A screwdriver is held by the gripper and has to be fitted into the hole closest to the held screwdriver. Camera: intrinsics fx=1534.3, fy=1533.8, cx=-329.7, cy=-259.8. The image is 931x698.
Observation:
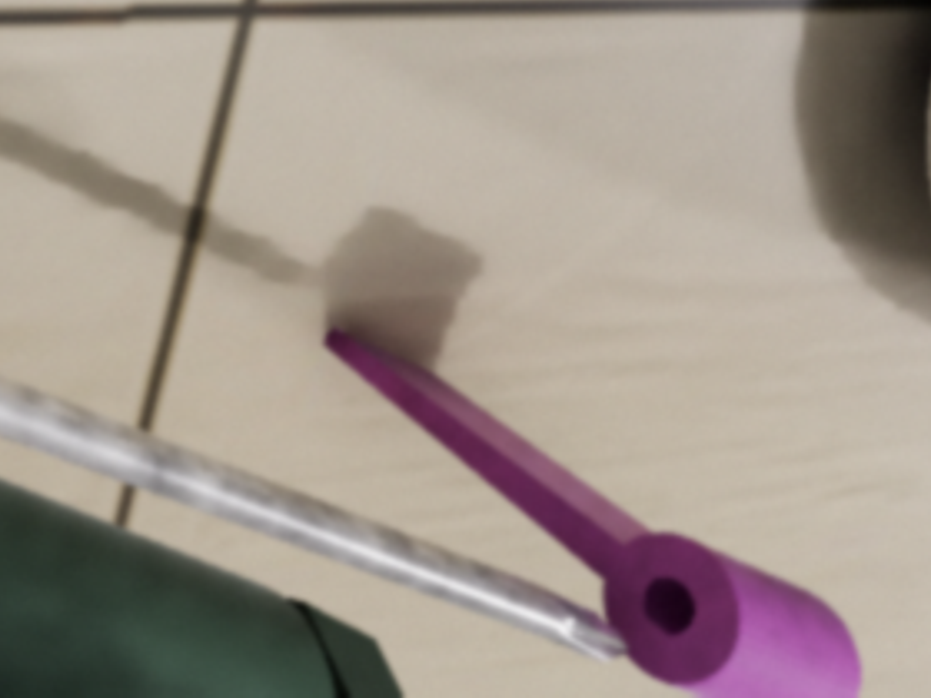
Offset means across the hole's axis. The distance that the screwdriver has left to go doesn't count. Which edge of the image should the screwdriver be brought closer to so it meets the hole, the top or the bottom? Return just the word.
top

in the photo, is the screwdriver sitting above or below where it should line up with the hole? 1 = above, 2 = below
2

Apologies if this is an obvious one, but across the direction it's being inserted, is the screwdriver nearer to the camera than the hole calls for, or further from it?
further

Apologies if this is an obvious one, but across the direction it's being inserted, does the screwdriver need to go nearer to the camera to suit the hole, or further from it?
nearer

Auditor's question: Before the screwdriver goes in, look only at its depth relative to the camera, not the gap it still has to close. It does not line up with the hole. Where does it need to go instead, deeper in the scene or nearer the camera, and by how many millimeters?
Nearer the camera, 4.1 mm
